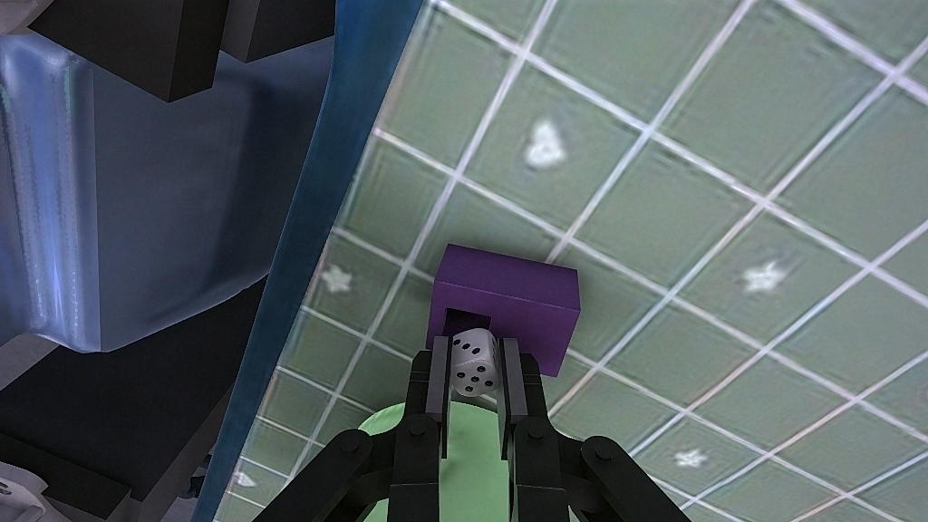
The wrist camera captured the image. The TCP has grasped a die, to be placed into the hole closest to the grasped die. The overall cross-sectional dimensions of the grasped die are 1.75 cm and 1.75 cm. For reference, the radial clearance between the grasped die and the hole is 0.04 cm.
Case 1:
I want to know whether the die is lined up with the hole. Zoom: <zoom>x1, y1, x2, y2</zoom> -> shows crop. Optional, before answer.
<zoom>410, 270, 530, 390</zoom>
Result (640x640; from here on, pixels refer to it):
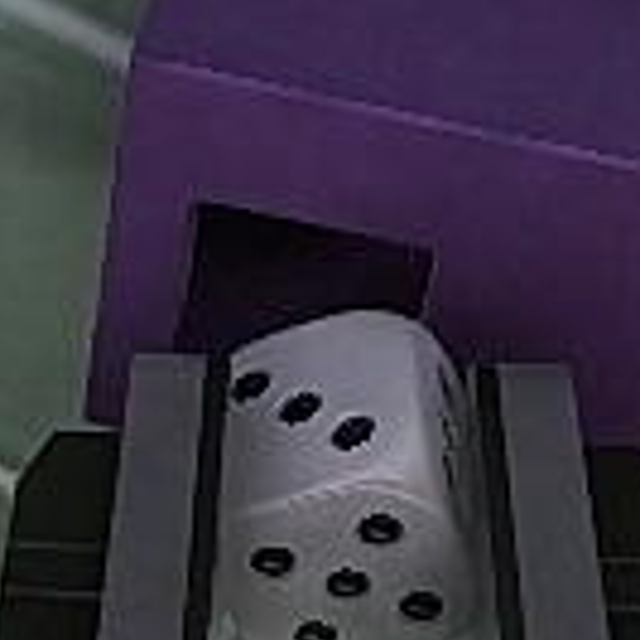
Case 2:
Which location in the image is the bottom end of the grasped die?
[345, 404]
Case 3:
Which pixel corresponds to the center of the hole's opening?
[296, 321]
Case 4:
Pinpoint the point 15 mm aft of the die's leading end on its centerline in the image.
[347, 559]
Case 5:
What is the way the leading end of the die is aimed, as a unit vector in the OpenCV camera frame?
[0.01, -0.54, 0.84]
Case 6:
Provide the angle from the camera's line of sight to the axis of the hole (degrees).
41 degrees
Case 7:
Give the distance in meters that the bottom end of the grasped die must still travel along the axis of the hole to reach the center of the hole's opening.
0.0024 m
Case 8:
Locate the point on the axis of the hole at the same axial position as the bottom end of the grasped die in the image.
[291, 343]
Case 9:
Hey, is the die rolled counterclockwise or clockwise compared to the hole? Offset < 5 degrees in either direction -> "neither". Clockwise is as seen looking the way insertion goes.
Counterclockwise
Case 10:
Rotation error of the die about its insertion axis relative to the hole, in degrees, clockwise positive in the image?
-31
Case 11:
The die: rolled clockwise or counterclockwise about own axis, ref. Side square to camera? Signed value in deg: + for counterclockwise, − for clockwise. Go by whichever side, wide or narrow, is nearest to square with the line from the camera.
21
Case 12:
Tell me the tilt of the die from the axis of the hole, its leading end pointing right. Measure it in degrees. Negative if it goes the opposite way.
-8
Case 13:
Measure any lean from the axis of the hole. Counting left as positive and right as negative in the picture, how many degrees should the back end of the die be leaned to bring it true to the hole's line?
8°
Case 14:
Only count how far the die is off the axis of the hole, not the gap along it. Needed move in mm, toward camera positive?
4.5 mm
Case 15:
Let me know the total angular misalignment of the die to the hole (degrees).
8 degrees
